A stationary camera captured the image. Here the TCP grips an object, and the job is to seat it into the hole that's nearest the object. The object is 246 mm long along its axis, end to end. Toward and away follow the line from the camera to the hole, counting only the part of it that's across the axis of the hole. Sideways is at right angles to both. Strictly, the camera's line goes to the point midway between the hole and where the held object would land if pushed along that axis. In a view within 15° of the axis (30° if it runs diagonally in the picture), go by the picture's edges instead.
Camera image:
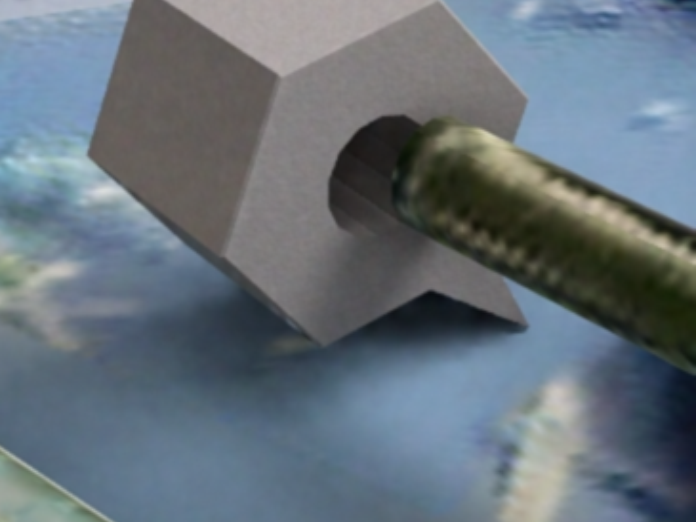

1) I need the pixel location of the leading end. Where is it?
(432, 172)
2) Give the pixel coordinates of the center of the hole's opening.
(380, 176)
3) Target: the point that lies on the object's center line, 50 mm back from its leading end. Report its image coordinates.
(608, 259)
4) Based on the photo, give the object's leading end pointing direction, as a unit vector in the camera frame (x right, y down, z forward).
[-0.60, -0.33, 0.72]
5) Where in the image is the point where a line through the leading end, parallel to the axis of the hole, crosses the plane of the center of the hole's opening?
(425, 167)
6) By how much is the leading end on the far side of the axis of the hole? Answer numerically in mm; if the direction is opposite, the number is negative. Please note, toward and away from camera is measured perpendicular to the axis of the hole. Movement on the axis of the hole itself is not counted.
10
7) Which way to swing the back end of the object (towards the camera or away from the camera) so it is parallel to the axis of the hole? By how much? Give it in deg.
Towards, 3°
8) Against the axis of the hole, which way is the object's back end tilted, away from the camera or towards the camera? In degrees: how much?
Away, 3°
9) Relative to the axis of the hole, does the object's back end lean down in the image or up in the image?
Up
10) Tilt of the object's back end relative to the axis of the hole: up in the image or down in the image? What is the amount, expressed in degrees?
Up, 5°
